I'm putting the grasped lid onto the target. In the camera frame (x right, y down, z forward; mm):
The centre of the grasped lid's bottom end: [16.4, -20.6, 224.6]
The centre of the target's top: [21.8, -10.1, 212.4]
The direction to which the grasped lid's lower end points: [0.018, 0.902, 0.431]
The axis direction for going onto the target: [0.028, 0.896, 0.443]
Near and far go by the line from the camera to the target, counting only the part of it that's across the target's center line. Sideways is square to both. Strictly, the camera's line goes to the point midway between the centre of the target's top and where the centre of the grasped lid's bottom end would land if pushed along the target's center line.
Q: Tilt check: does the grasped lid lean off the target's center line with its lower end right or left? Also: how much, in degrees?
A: 0°
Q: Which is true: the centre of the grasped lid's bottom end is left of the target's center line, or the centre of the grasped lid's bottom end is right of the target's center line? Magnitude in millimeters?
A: 7 mm left
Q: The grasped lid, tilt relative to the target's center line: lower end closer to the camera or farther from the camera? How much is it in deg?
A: 1° closer
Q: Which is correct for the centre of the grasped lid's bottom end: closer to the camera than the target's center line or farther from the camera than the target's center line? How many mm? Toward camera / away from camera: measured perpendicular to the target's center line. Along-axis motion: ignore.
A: 15 mm farther
